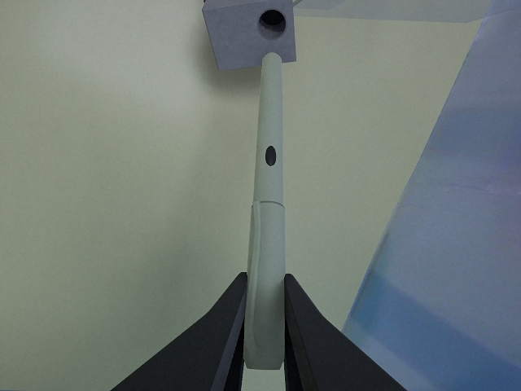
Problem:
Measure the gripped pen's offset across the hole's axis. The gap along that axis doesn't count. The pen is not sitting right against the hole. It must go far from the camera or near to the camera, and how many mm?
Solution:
Near to the camera, by 6 mm.
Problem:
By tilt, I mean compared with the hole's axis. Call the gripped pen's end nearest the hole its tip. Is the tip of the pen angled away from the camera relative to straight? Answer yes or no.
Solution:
no
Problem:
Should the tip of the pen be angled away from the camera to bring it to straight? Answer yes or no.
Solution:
yes
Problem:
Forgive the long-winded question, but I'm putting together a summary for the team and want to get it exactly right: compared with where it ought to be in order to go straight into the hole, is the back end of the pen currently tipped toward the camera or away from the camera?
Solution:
Away
